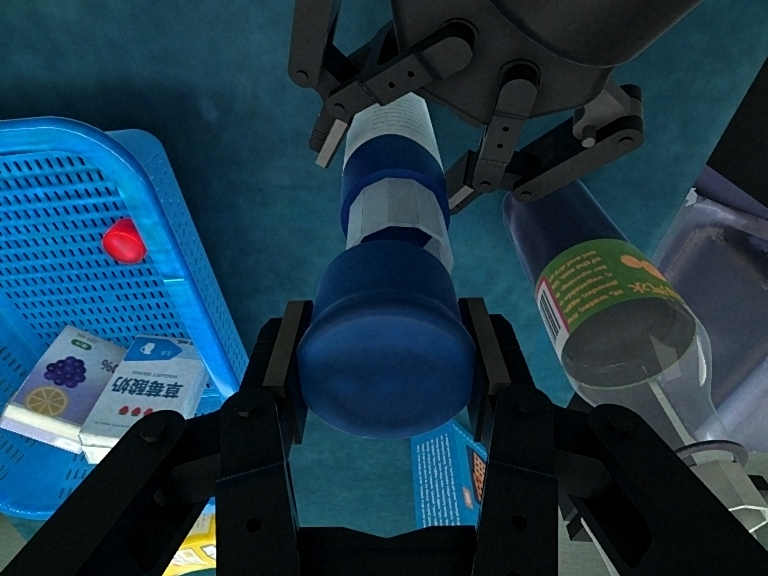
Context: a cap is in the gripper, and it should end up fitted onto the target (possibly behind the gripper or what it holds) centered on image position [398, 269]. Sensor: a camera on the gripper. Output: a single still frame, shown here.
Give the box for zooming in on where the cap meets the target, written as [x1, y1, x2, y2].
[240, 210, 510, 480]
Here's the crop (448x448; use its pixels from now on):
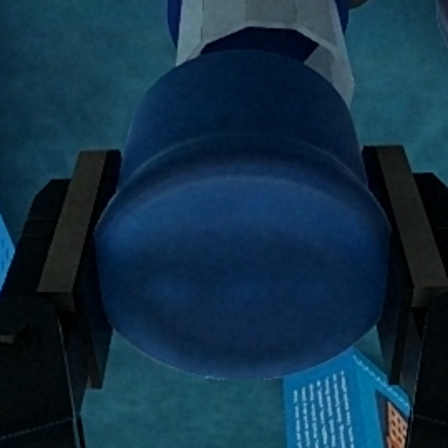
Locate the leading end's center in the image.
[242, 149]
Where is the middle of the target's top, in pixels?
[263, 98]
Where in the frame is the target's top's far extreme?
[265, 167]
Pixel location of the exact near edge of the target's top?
[260, 19]
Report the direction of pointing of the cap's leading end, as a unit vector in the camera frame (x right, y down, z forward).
[0.00, -0.56, 0.83]
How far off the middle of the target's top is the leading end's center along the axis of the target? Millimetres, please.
17.3 mm
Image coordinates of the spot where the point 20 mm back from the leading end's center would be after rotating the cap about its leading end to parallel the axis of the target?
[243, 222]
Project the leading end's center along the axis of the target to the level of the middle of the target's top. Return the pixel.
[240, 98]
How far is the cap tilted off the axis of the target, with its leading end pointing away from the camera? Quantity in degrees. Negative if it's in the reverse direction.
4
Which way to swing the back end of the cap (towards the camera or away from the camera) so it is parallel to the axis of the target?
away
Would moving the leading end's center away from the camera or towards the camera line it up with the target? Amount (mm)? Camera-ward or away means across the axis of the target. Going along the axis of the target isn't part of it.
0.3 mm away
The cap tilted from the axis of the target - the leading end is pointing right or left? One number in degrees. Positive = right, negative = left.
0
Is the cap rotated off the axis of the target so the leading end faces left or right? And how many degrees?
0°
